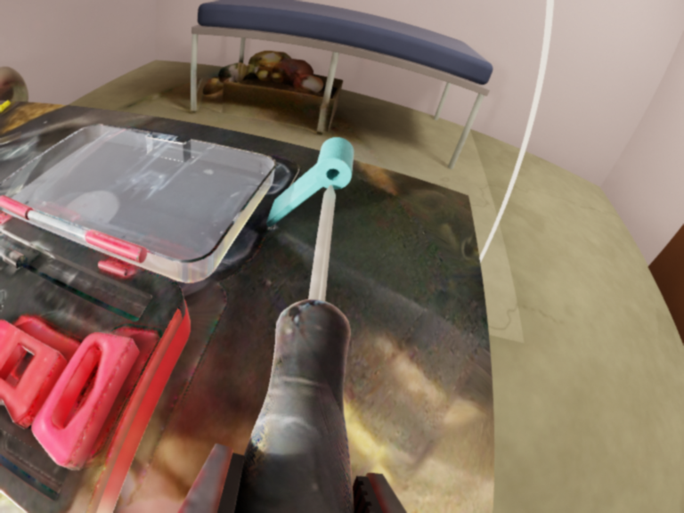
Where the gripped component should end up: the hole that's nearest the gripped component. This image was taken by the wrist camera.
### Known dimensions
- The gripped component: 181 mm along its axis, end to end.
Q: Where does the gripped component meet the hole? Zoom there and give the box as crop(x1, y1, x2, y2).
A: crop(270, 140, 370, 240)
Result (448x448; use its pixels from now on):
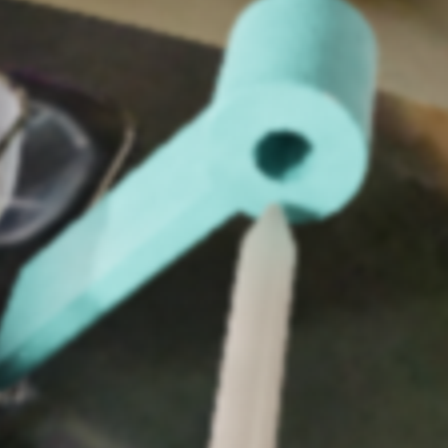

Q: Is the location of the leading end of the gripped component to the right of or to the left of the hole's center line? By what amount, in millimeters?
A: Left, 0.1 mm

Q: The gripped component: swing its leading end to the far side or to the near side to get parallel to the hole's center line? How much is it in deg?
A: Near side, 2 degrees

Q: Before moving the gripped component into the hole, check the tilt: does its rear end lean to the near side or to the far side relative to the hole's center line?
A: Near side

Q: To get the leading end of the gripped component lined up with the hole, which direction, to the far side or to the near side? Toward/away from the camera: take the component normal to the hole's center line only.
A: Near side
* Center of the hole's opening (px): (284, 156)
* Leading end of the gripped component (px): (274, 208)
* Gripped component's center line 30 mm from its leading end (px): (248, 379)
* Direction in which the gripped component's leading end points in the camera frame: [0.06, -0.69, 0.73]

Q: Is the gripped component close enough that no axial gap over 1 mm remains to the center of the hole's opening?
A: Yes
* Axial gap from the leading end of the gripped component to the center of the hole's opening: 0.7 mm
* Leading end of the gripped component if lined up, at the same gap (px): (284, 159)
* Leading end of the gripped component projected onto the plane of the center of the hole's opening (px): (275, 205)
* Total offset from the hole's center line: 6.4 mm
